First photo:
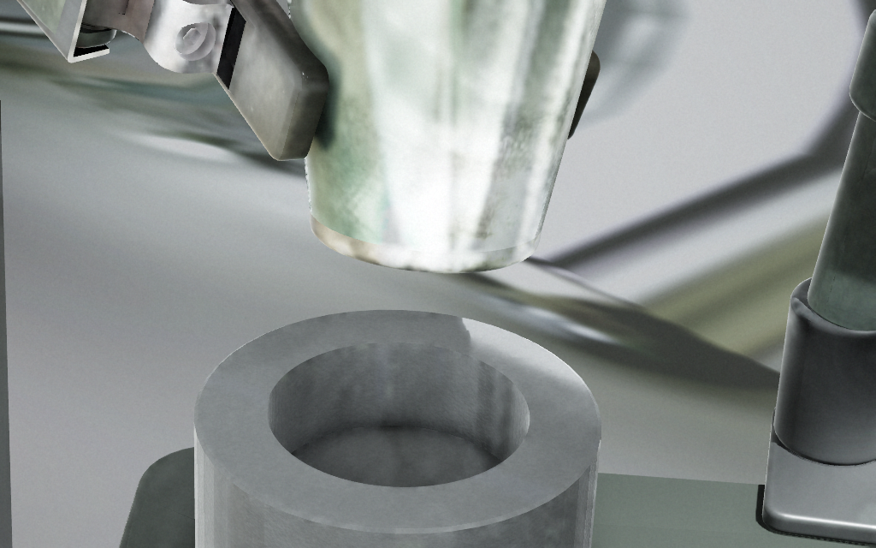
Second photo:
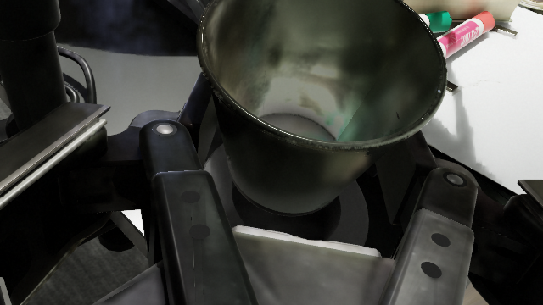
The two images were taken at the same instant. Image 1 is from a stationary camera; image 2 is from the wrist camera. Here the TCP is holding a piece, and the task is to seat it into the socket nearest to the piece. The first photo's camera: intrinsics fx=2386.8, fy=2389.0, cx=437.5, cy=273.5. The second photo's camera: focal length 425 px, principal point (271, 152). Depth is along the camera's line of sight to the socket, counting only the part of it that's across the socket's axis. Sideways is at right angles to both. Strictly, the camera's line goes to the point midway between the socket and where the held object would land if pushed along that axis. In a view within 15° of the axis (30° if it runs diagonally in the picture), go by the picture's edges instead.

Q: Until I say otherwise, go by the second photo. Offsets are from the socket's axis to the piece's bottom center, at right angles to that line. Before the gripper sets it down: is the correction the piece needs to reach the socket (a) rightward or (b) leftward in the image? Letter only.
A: a
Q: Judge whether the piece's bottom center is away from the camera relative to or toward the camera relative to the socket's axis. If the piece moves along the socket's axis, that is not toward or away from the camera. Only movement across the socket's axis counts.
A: Toward
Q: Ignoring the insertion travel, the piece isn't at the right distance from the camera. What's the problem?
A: It's too close to the camera.
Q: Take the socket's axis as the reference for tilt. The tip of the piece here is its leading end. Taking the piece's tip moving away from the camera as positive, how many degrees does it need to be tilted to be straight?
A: -10°
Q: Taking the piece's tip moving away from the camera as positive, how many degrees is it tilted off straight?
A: 10°
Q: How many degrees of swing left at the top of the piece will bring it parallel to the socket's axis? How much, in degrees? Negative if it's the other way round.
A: -5
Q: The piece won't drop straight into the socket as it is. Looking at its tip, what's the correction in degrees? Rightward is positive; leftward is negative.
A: -5°
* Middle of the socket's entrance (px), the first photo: (398, 411)
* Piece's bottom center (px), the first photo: (423, 238)
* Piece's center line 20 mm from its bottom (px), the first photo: (432, 144)
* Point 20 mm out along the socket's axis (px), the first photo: (401, 328)
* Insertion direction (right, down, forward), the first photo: [-0.04, 0.87, 0.49]
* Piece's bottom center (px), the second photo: (286, 163)
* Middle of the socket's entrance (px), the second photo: (287, 196)
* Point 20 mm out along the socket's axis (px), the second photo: (301, 171)
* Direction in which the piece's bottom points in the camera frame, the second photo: [-0.13, 0.55, 0.83]
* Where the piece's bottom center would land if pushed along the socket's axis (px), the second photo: (264, 207)
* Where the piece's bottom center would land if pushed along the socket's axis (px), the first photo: (417, 376)
